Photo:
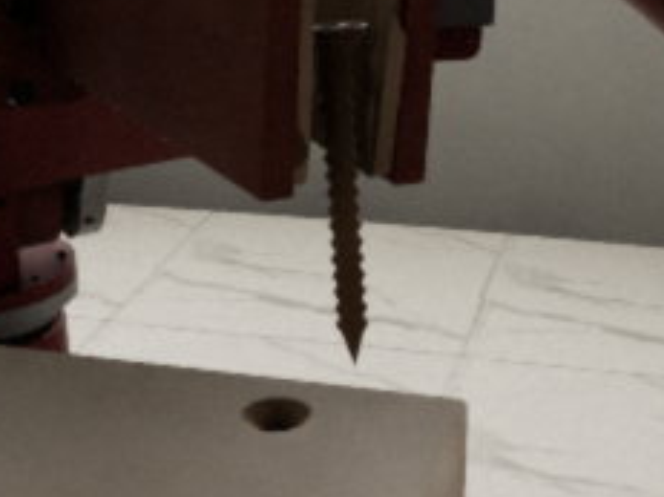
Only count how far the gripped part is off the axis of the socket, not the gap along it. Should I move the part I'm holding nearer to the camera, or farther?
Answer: I should move it nearer.
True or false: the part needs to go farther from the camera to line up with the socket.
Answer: False
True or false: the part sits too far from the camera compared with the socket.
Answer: True
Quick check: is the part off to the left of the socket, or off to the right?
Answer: It's off to the right.
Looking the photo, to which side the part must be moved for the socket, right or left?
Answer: Left
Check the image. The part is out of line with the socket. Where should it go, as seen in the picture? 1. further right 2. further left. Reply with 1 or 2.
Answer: 2
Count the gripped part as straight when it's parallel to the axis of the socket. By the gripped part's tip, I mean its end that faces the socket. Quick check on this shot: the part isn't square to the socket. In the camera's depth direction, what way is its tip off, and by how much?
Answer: Toward the camera, 6°
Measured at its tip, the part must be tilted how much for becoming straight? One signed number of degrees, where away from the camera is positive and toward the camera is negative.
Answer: +6°
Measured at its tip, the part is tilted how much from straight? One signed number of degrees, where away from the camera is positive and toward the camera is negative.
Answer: -6°
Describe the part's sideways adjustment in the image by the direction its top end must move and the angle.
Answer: Right, 3°
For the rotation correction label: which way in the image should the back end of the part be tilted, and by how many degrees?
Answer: Right, 3°
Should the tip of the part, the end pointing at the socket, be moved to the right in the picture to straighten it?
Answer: No
